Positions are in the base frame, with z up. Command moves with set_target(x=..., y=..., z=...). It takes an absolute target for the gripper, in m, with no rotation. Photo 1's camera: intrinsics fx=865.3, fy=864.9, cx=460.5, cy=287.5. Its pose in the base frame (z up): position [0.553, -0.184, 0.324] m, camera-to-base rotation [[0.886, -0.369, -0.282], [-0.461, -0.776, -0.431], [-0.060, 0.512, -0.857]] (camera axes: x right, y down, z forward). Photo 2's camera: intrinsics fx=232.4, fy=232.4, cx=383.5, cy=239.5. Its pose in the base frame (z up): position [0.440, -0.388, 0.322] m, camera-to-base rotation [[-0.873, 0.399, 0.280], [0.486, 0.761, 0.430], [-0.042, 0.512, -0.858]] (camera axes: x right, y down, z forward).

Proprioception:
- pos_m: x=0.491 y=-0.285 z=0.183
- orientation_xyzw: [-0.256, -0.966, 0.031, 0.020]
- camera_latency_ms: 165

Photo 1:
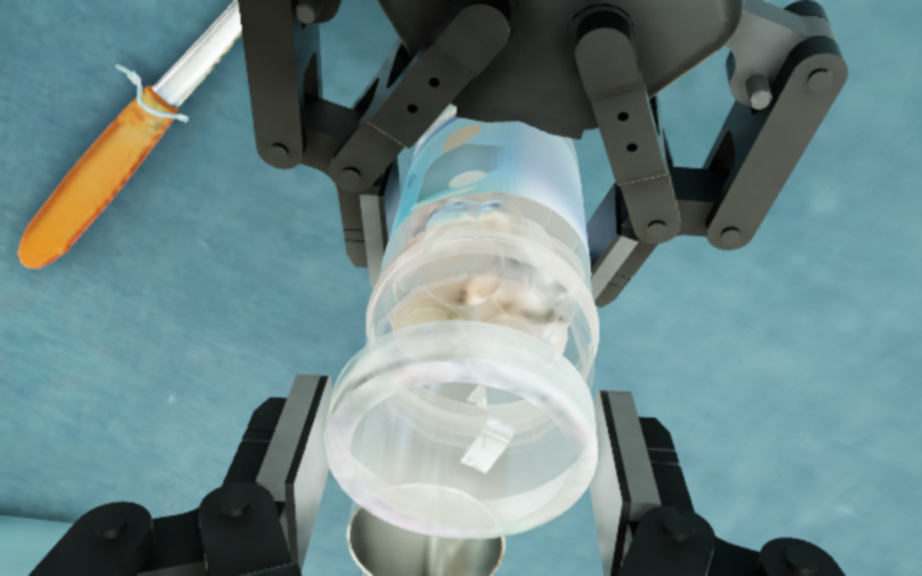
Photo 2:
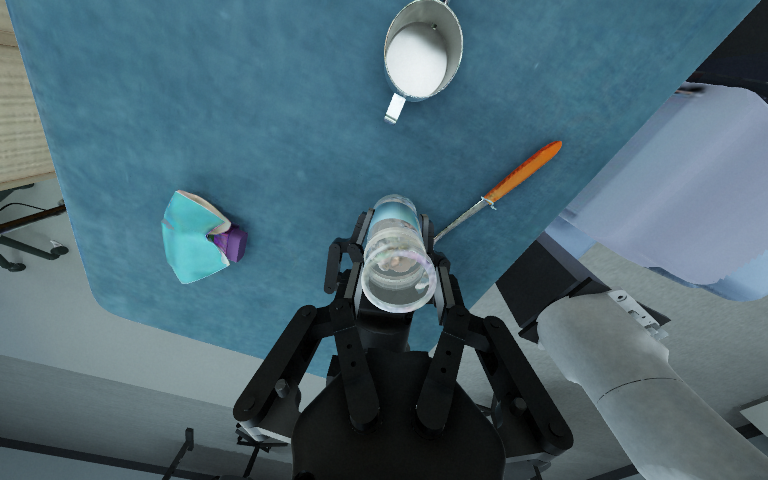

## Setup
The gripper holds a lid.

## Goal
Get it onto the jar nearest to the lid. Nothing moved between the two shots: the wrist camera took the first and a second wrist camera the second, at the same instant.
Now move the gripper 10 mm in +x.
set_target(x=0.501, y=-0.285, z=0.183)
